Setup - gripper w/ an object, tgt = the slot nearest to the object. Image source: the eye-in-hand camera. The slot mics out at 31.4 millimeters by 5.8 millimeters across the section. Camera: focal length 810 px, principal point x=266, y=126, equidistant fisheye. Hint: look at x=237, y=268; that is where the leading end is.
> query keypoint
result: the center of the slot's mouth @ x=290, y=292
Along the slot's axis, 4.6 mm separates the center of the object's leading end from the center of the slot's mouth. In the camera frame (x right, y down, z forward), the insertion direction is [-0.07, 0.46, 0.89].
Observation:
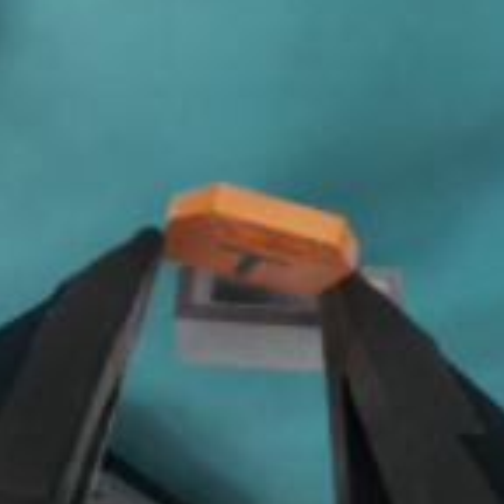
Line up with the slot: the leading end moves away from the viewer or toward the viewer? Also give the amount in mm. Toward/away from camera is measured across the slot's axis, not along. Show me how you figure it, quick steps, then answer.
Leading end at x=237, y=268, slot at x=290, y=292
Gap along the axis ≈ 4.6 mm
Pushed straight in, it lands at x=236, y=275
Its miss has a component of 3.5 px away from the viewer
Scale that way ≈ 4.8 px/mm
Offset = 3.5 / 4.8 = 0.7 mm
Answer: toward, 0.7 mm

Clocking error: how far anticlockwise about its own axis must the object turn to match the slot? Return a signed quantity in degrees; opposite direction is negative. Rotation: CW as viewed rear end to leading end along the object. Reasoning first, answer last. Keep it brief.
Across its leading end, its midline runs from x=162, y=246 to x=311, y=288
Matched to the slot, that would run from x=160, y=261 to x=313, y=274
So it's rolled about 11° clockwise
Answer: 11

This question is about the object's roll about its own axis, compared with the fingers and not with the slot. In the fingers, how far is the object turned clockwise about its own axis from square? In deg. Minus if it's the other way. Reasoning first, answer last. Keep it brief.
Across its leading end, its midline runs from x=162, y=246 to x=311, y=288
Square in the fingers, that would run from x=160, y=255 to x=312, y=280
So it's rolled about 7° clockwise
Answer: 7

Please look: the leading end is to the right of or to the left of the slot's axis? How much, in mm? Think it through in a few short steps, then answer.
Leading end at x=237, y=268, slot at x=290, y=292
Gap along the axis ≈ 4.6 mm
Pushed straight in, it lands at x=236, y=275
Its miss has a component of 57.1 px to the left
Scale that way ≈ 5.03 px/mm
Offset = 57.1 / 5.03 = 11.4 mm
Answer: left, 11.4 mm

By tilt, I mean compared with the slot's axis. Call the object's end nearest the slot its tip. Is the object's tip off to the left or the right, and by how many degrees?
The left, 6°

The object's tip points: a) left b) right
a

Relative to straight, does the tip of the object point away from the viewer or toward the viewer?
away
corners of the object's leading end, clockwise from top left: x=166, y=236, x=313, y=277, x=308, y=299, x=159, y=257
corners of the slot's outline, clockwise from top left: x=212, y=273, x=368, y=283, x=368, y=310, x=210, y=301
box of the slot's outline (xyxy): [210, 273, 368, 310]
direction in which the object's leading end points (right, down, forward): [-0.15, 0.32, 0.93]
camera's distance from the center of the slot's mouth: 16.2 cm
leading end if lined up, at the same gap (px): x=293, y=286
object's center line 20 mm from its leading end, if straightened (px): x=242, y=234
